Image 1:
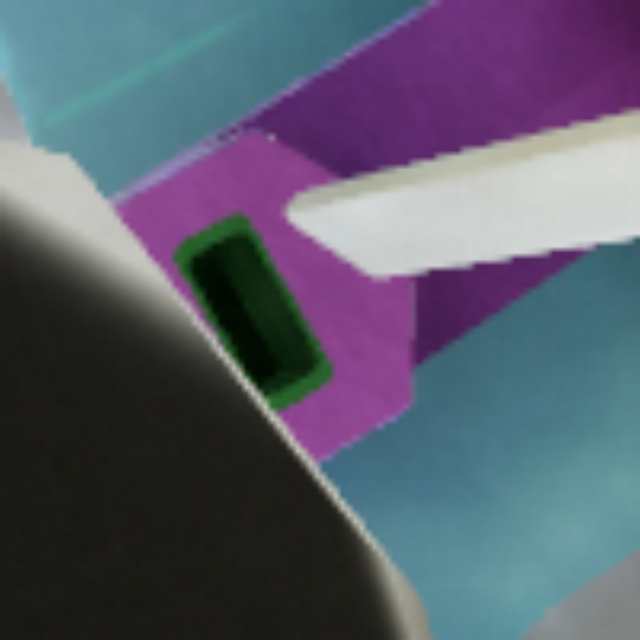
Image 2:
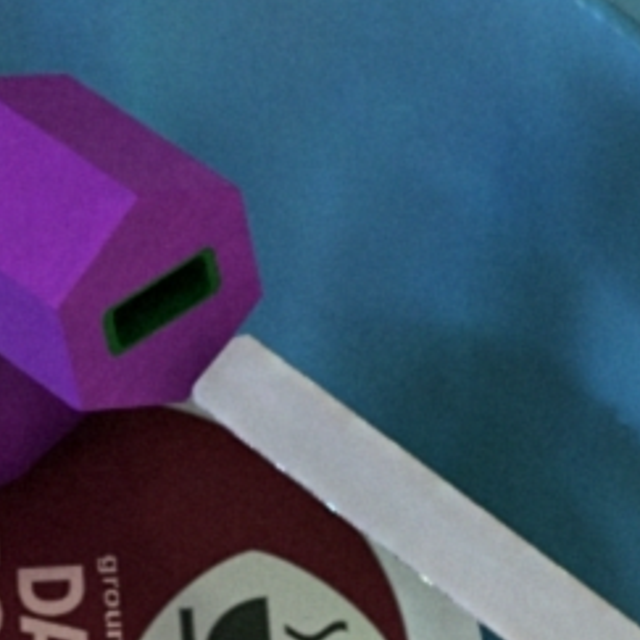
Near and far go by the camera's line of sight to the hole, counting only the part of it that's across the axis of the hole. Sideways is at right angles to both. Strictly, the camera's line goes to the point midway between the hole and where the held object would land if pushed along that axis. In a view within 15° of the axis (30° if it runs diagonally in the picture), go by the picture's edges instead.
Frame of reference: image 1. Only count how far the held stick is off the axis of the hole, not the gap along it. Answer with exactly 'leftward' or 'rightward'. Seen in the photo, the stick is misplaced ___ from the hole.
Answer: rightward

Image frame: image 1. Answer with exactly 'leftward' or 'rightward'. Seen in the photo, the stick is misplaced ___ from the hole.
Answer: rightward

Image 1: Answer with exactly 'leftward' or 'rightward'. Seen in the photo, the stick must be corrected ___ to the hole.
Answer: leftward

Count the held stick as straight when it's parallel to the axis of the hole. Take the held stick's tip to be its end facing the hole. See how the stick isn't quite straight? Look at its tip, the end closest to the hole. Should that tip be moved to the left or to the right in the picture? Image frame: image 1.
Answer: Right

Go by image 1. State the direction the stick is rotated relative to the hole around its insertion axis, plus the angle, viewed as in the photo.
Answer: counterclockwise, 27°

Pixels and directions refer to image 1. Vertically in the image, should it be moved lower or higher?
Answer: Lower

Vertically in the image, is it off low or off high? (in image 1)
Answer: High
